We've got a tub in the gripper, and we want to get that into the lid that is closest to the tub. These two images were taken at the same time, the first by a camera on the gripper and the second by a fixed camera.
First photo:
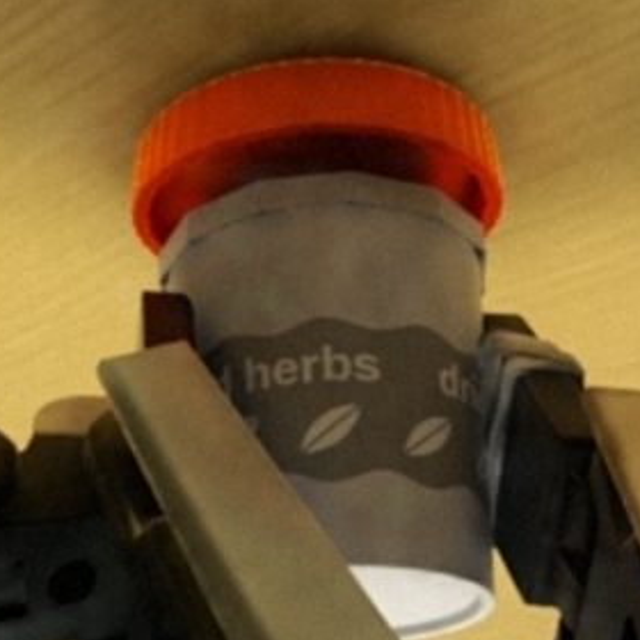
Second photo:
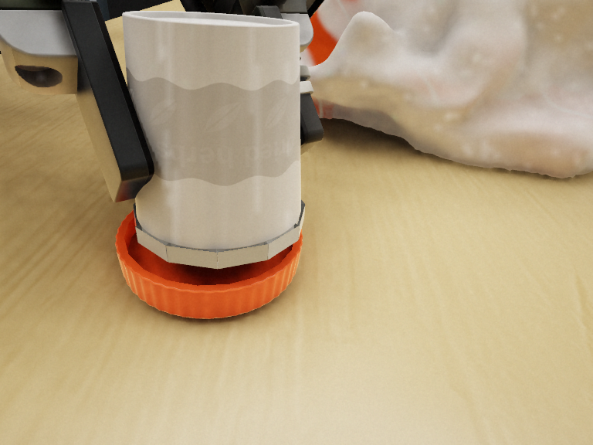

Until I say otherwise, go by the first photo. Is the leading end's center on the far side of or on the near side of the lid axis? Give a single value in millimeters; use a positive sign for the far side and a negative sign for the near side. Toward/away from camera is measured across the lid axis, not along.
3.3

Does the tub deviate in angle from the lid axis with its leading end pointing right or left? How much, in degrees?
left, 1.1°

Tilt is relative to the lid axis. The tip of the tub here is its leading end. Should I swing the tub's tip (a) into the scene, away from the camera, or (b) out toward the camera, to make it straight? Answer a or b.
b
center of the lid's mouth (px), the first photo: x=314, y=219
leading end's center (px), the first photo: x=320, y=261
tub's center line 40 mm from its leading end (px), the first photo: x=337, y=535
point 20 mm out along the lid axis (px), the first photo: x=319, y=351
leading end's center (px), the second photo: x=222, y=218
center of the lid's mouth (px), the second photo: x=213, y=228
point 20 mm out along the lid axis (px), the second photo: x=212, y=165
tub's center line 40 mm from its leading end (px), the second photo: x=216, y=64
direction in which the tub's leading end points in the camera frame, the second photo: [-0.06, 0.86, 0.50]
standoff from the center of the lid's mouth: 4.9 mm
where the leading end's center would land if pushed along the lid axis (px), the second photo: x=222, y=233
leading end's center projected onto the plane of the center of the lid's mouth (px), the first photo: x=318, y=230

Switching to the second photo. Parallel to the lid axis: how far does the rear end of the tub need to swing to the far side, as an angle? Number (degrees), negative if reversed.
-3.7
